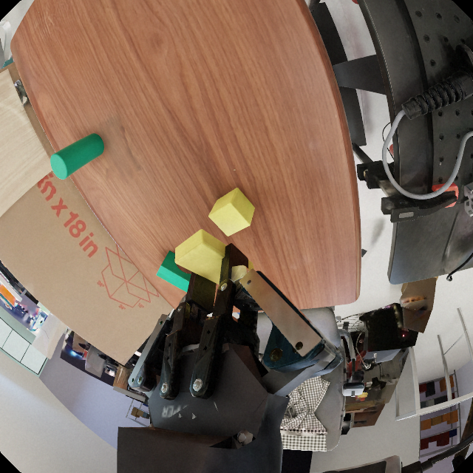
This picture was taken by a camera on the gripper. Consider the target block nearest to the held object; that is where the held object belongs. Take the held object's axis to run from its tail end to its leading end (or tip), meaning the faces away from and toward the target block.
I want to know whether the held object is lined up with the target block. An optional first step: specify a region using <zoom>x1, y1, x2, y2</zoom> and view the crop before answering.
<zoom>130, 150, 280, 300</zoom>
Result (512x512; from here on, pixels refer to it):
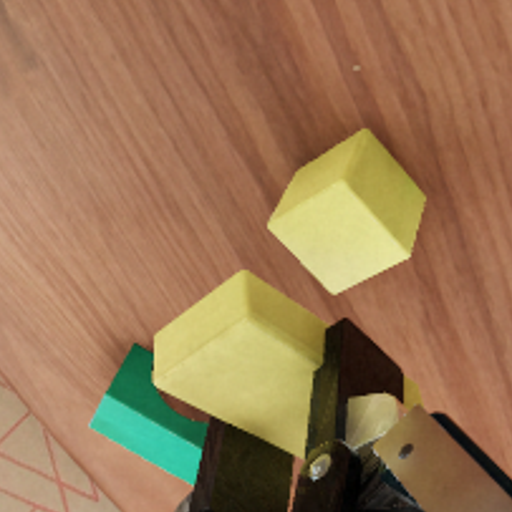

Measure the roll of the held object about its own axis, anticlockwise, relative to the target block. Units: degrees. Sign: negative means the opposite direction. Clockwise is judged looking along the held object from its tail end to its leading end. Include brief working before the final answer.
Across its leading end, its midline runs from (250, 387) to (341, 330)
Matched to the target block, that would run from (250, 388) to (341, 330)
So it's rolled about 1° clockwise
=> -1

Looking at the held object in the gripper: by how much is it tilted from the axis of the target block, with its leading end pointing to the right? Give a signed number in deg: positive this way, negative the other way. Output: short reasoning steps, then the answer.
Leading end at (294, 360)
10 mm back along its center line: (297, 396)
If it were straight, that would be at (281, 392)
The difference has a component of 16.3 px to the right
At about 4.52 px/mm, that's 16.3 / 4.52 = 3.6 mm
Its tail end leans asin(3.6 / 10) = 21° that way, so its leading end points to the left
=> -21

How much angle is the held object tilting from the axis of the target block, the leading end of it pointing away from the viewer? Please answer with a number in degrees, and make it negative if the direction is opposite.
0

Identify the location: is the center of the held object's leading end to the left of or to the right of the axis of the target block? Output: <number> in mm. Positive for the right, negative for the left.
1.0

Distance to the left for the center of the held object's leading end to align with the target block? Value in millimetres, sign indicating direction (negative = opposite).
1.0

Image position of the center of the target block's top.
(336, 242)

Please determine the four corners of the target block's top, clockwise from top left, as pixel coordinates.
(263, 226), (342, 178), (411, 259), (331, 298)

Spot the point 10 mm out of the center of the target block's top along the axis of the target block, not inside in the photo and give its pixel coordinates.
(327, 265)

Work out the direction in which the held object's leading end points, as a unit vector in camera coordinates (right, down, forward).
[-0.14, -0.74, 0.66]

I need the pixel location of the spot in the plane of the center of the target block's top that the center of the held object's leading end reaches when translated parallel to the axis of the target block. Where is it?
(337, 249)
